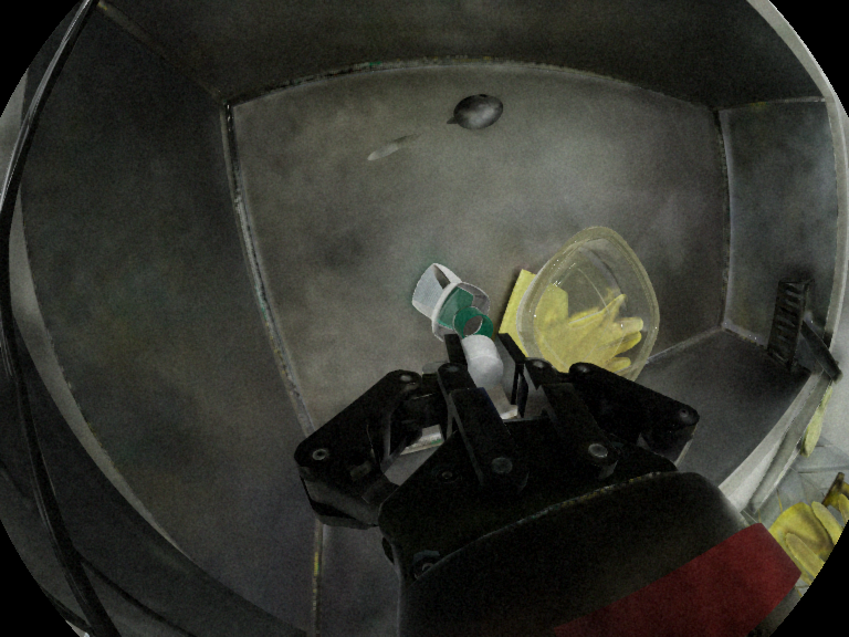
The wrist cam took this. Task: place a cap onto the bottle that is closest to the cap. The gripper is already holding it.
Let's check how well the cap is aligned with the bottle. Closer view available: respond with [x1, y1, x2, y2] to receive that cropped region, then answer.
[390, 270, 510, 390]
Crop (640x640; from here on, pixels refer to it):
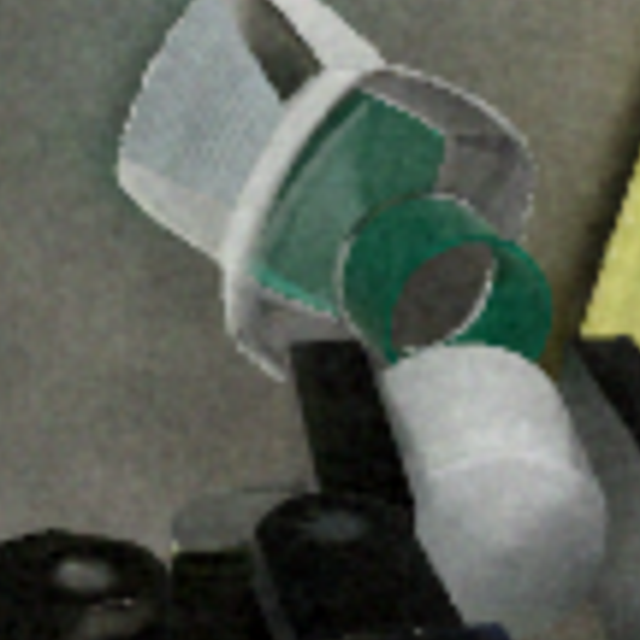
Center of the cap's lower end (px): [453, 442]
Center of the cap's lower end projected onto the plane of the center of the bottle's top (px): [383, 362]
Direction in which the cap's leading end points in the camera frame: [-0.06, -0.47, 0.88]
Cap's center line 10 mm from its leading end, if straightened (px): [488, 483]
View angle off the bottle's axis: 28 degrees
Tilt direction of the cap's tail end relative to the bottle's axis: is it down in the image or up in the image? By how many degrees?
11 degrees down
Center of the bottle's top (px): [468, 321]
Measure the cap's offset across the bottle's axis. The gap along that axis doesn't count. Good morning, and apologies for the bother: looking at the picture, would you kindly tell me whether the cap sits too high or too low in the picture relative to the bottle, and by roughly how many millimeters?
Too low, by 4.1 mm
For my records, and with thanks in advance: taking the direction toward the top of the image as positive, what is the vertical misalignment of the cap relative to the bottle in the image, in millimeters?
-4.1 mm
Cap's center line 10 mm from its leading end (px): [473, 501]
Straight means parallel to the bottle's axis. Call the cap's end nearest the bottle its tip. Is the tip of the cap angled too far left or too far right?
Too far right
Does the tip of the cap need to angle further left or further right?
Further left
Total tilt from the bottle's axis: 13 degrees
